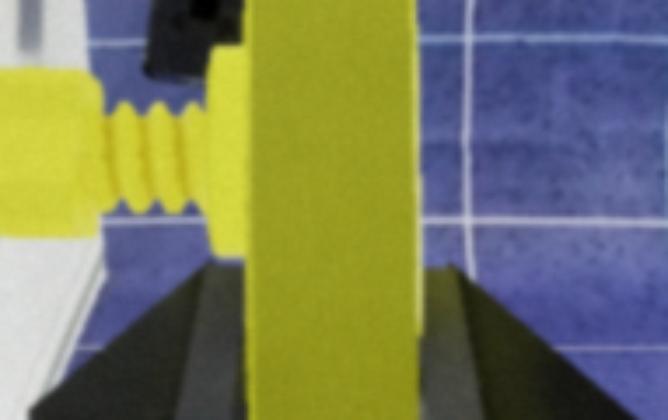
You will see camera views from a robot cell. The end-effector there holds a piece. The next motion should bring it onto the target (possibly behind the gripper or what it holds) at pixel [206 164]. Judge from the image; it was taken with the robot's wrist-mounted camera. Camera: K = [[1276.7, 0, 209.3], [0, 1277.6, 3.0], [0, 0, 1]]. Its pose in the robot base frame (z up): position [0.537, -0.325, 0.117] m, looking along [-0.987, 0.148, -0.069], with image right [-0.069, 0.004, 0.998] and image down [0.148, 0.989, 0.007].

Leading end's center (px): [215, 150]
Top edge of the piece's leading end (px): [215, 45]
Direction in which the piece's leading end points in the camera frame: [-1.00, 0.01, 0.10]
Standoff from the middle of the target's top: 0.0017 m
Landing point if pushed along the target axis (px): [206, 150]
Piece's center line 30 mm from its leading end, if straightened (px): [368, 152]
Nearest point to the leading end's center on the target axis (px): [215, 164]
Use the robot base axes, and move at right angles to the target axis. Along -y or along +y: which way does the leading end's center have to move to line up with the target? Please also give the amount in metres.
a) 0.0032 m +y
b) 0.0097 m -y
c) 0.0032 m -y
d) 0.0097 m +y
a
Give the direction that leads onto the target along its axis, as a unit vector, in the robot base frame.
[0.00, 0.00, -1.00]
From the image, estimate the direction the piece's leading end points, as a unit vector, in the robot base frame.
[-0.03, 0.02, -1.00]
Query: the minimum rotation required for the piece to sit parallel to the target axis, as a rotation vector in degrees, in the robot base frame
[-1, -2, 0]
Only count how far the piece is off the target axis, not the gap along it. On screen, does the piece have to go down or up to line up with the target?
Down
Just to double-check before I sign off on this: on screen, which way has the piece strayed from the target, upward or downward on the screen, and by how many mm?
Upward, 2.8 mm
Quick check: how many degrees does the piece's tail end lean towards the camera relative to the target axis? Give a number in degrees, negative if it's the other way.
+2
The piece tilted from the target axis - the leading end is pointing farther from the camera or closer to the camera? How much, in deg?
Farther, 2 degrees
